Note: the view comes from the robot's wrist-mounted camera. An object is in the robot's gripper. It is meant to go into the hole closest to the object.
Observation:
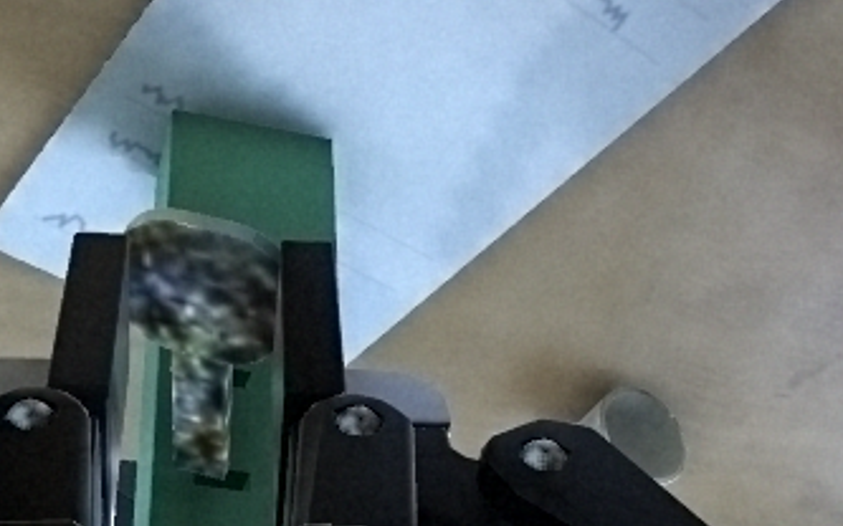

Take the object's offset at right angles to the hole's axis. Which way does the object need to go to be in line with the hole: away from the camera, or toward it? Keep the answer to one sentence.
It needs to go away from the camera.

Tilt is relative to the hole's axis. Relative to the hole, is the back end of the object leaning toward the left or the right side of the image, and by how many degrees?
Toward the left side, 11 degrees

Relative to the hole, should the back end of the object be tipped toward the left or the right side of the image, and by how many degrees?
Toward the right side, 11 degrees

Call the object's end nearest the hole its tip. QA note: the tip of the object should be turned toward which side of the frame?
Left

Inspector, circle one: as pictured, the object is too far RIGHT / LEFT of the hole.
Left

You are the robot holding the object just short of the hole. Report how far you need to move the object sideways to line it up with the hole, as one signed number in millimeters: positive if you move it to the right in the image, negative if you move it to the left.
+3.8 mm

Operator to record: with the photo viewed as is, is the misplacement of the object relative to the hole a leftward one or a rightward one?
Leftward

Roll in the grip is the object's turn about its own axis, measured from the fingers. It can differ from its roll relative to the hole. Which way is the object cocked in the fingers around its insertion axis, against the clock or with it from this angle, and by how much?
With the clock, 14°

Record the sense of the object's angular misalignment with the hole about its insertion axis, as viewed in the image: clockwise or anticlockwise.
clockwise

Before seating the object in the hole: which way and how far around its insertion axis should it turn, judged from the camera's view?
counterclockwise 15°

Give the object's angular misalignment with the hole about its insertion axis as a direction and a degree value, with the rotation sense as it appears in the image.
clockwise 15 deg
